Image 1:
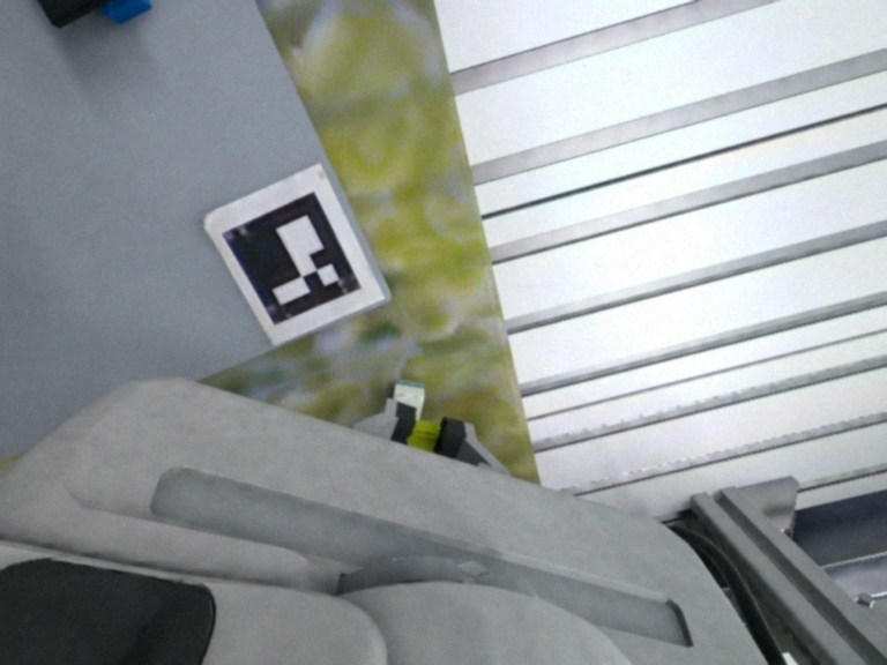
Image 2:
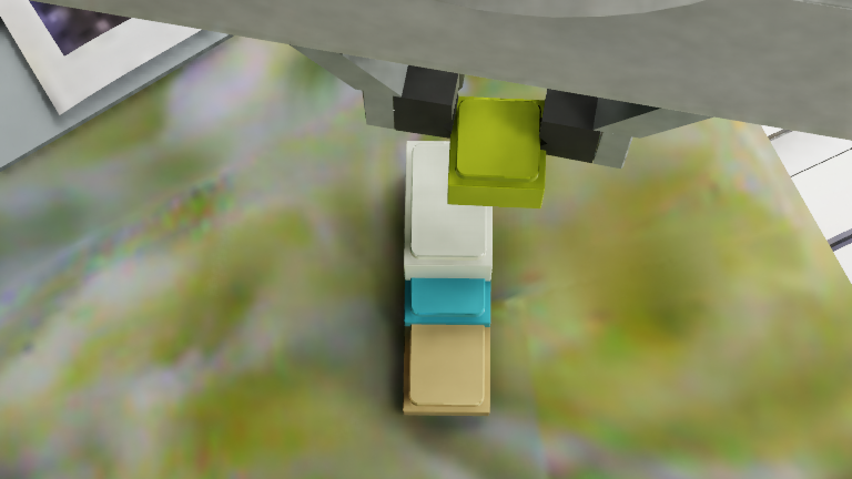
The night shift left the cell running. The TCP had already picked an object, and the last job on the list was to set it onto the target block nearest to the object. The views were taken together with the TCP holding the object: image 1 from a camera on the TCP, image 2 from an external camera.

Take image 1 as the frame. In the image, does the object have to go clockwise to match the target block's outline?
No.

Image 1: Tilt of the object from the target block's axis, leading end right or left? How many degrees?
0 deg

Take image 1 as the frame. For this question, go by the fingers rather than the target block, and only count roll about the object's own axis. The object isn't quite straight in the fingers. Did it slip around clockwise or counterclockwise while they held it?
It slipped around counterclockwise, 8 degrees.

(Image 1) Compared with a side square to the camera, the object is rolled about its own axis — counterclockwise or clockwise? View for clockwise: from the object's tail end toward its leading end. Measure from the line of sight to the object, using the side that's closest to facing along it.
clockwise

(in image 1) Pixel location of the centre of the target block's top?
(405, 416)

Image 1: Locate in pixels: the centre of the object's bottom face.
(419, 434)

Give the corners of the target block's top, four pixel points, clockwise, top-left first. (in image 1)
(395, 395), (421, 400), (414, 435), (389, 431)

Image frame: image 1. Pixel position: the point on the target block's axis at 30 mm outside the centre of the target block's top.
(402, 449)

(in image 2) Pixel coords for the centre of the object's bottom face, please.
(495, 163)

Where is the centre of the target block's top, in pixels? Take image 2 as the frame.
(448, 199)

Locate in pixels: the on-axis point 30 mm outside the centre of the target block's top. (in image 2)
(449, 137)

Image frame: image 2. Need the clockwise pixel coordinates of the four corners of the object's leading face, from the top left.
(451, 117), (543, 121), (541, 209), (447, 204)

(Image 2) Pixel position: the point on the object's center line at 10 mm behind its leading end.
(498, 141)

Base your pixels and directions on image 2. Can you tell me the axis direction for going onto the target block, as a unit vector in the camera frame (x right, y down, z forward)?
[0.01, 0.30, 0.95]

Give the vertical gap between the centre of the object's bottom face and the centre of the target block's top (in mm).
16

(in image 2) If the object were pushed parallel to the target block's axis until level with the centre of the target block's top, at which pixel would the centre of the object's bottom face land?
(492, 195)

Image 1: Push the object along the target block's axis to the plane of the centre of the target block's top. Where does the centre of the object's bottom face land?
(420, 416)
